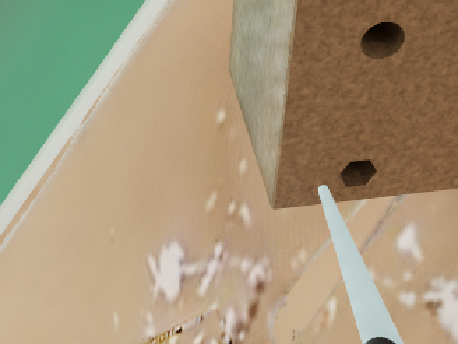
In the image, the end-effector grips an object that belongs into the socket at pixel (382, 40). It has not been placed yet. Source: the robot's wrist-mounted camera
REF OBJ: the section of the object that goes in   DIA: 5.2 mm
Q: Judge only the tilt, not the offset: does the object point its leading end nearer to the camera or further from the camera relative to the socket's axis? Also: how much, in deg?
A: Further, 1 degree
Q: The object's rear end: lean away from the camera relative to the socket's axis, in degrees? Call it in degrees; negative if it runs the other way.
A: -1
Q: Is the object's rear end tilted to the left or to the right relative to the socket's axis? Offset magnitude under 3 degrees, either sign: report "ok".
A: ok
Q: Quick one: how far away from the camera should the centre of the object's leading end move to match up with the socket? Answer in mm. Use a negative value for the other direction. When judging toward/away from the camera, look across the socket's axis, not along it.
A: -8.5
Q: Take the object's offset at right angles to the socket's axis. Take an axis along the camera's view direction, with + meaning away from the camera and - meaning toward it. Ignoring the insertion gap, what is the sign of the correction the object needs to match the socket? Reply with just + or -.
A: -
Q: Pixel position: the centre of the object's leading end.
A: (322, 188)
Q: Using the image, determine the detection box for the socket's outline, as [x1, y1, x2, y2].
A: [360, 21, 404, 59]
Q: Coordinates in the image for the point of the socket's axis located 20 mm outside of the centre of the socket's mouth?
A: (427, 131)
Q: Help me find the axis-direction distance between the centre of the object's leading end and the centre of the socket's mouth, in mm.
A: 14.3 mm
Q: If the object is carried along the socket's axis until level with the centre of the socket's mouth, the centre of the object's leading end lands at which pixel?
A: (298, 122)
